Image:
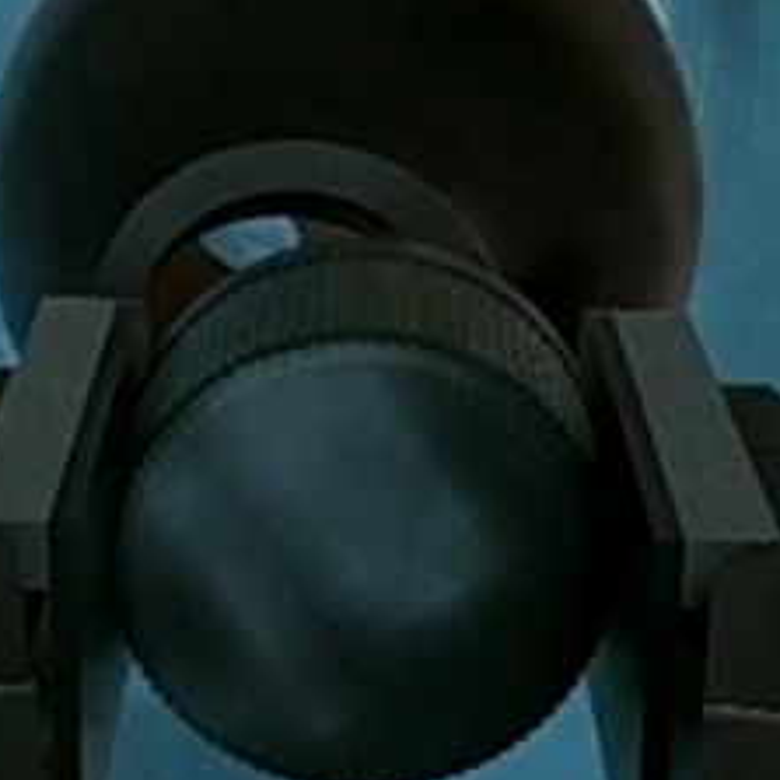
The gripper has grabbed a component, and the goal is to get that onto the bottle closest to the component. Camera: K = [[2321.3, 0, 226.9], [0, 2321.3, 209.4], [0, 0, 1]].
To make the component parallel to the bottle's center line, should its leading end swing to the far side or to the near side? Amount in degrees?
Near side, 1°
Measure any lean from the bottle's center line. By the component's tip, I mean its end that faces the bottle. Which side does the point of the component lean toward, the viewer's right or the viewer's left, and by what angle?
The viewer's left, 4°
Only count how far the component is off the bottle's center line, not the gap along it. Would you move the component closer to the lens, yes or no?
No
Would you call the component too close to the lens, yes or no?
Yes
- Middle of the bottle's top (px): x=295, y=348
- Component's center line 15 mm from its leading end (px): x=360, y=558
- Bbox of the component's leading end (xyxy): [128, 236, 597, 671]
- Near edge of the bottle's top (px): x=345, y=148
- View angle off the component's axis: 23°
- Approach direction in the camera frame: [0.13, -0.29, 0.95]
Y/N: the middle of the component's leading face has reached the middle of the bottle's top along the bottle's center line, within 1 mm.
No
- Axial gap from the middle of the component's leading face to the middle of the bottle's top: 22.6 mm
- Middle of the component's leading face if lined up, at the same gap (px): x=259, y=466
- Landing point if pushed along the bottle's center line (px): x=385, y=342
